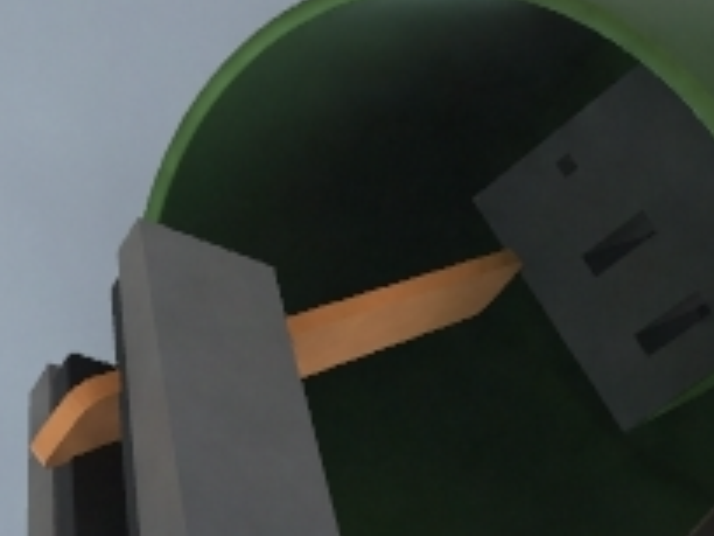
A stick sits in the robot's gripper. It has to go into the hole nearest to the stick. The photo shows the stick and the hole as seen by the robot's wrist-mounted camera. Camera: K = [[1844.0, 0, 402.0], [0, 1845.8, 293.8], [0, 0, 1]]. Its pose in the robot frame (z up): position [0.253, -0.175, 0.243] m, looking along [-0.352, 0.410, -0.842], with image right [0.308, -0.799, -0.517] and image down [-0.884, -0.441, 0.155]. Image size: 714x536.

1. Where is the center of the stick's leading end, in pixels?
[498, 280]
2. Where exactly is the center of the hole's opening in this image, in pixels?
[618, 244]
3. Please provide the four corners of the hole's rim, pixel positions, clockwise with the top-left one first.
[581, 256], [642, 209], [657, 231], [595, 277]
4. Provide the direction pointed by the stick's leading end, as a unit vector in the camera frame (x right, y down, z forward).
[0.53, -0.17, 0.83]
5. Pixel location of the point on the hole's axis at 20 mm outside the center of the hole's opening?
[546, 266]
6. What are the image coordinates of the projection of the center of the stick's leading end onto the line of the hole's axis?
[526, 273]
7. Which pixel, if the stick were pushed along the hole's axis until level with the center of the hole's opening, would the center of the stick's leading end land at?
[592, 250]
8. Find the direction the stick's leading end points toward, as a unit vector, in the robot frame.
[0.02, 0.00, -1.00]
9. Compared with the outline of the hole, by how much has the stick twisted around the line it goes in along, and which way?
Anticlockwise, 10°.
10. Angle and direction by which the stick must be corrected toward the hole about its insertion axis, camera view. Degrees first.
10° clockwise
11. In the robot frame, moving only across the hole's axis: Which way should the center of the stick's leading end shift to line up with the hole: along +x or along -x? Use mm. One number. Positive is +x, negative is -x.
2.3
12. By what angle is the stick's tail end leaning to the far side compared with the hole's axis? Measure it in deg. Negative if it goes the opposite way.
1
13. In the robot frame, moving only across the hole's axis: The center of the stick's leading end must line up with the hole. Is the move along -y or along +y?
-y
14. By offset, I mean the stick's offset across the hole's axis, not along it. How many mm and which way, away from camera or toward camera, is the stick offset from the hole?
3.7 mm away from the camera.
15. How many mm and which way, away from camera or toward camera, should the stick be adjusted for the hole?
3.7 mm toward the camera.
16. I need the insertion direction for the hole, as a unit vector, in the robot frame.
[0.00, 0.00, -1.00]
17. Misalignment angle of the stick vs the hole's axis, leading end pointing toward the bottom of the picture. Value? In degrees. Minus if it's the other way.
-1
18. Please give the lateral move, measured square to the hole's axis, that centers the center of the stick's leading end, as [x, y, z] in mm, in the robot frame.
[2.3, -2.9, 0.0]
